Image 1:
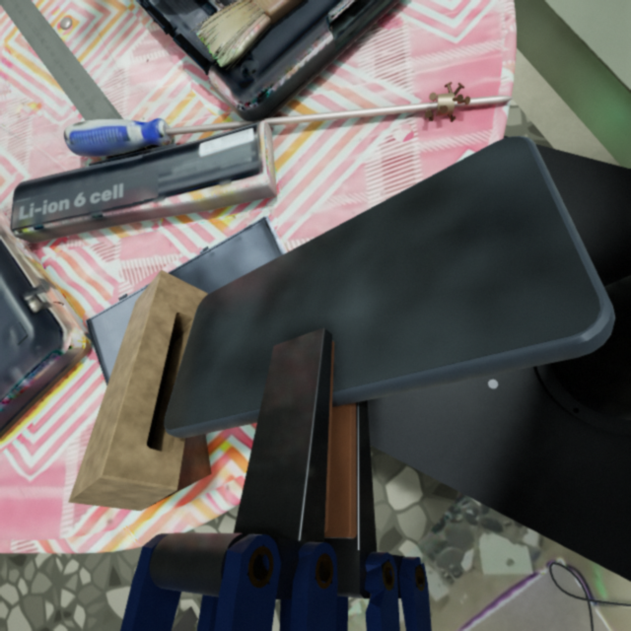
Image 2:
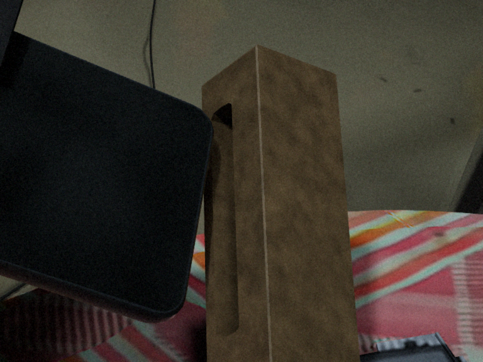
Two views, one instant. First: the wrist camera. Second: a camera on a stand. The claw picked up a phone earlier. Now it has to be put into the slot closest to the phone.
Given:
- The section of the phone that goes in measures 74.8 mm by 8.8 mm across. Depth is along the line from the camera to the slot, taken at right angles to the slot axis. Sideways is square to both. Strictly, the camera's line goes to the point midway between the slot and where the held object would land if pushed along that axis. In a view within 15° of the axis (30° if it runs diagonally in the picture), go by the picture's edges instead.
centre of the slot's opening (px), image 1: x=174, y=373
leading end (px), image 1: x=187, y=361
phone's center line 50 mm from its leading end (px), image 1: x=260, y=333
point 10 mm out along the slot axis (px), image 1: x=184, y=364
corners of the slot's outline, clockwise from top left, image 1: x=176, y=310, x=195, y=319, x=172, y=453, x=145, y=447
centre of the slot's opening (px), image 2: x=224, y=215
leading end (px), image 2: x=197, y=218
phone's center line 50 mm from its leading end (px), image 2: x=44, y=161
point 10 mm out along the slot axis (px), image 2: x=197, y=209
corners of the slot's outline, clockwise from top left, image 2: x=210, y=114, x=231, y=100, x=239, y=331, x=216, y=341
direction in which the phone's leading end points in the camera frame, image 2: [0.87, 0.34, 0.35]
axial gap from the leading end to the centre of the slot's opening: 9 mm
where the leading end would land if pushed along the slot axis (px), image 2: x=221, y=224
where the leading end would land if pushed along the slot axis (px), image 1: x=178, y=370

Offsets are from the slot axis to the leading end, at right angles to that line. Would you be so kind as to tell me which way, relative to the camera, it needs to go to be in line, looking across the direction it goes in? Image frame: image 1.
Toward the camera

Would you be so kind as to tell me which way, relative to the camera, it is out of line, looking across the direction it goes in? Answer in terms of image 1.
Away from the camera

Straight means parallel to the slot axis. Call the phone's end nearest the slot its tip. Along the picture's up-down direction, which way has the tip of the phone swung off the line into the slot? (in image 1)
Upward

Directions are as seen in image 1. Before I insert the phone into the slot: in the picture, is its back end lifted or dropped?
Dropped

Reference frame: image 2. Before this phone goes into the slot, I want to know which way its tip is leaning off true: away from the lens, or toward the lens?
Toward the lens

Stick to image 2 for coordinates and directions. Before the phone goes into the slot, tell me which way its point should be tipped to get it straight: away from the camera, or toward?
Away

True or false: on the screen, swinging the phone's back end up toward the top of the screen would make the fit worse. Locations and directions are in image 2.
True

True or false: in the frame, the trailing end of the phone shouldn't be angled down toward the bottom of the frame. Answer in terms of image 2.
False
